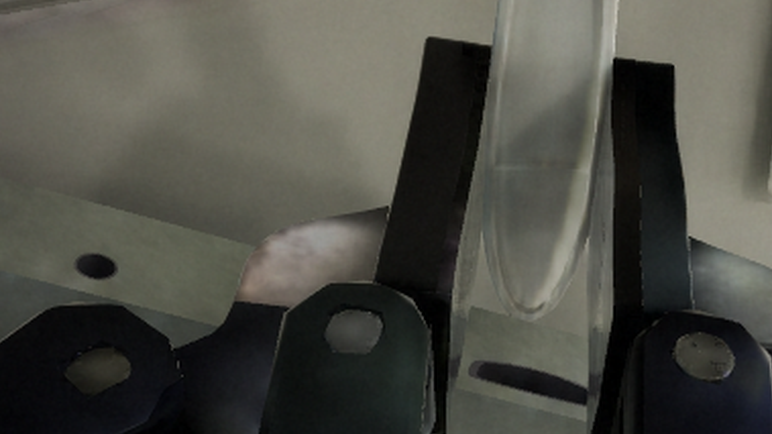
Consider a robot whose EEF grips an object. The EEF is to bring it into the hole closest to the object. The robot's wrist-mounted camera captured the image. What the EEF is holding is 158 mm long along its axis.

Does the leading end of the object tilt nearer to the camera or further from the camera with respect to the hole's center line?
Further
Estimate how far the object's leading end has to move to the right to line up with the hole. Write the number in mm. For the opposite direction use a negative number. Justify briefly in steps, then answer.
Leading end at (527, 316), hole at (534, 381)
Gap along the axis ≈ 8.1 mm
Pushed straight in, it lands at (506, 362)
Its miss has a component of 33.0 px to the left
Scale that way ≈ 7.96 px/mm
Offset = 33.0 / 7.96 = 4.1 mm
Answer: 4.1
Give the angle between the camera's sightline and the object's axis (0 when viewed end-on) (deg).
49
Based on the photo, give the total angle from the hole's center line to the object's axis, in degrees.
14
